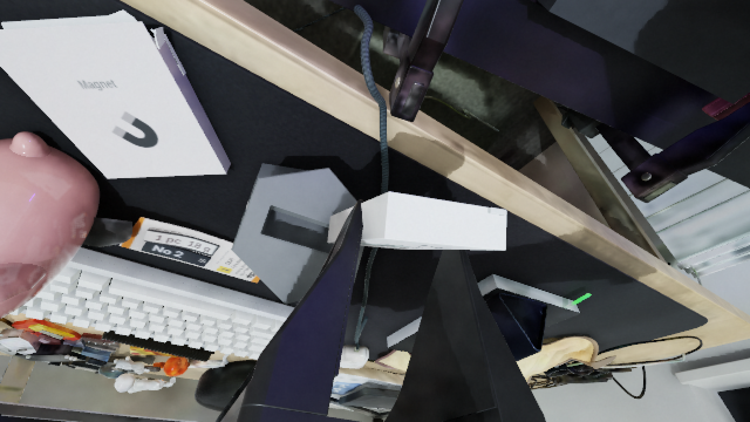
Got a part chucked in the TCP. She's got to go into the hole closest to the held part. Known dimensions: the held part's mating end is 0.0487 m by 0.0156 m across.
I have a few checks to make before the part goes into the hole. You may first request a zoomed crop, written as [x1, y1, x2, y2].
[220, 80, 530, 390]
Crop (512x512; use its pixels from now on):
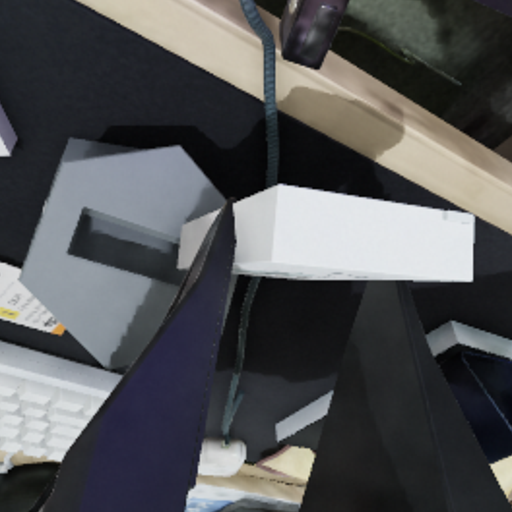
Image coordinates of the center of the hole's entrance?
[146, 252]
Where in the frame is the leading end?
[244, 253]
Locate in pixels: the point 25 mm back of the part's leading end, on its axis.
[270, 250]
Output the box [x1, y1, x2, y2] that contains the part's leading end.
[176, 224, 305, 280]
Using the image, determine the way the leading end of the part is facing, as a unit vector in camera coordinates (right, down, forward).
[-0.35, 0.11, 0.93]
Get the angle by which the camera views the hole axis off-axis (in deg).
13
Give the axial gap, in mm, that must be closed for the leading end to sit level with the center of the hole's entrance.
Can't tell exactly when looking along the axis: roughly 2 to 21 mm. A look from the side would help.
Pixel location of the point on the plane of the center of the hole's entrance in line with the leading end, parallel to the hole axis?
[239, 254]
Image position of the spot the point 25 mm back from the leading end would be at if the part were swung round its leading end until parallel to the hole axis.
[275, 251]
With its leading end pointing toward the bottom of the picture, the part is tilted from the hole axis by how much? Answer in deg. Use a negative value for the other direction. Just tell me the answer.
1
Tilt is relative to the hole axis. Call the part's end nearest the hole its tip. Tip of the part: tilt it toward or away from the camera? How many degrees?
Toward, 4°
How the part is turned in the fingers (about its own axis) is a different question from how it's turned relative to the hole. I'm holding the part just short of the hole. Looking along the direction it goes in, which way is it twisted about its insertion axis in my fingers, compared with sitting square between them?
Counterclockwise
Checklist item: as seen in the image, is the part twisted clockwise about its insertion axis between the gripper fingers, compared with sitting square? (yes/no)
No
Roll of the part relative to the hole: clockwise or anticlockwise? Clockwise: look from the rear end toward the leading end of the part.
anticlockwise
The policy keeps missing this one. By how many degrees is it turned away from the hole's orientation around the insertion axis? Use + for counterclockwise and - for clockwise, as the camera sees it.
11°
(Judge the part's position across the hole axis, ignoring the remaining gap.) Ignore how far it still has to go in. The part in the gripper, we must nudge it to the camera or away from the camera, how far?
To the camera, 35 mm.
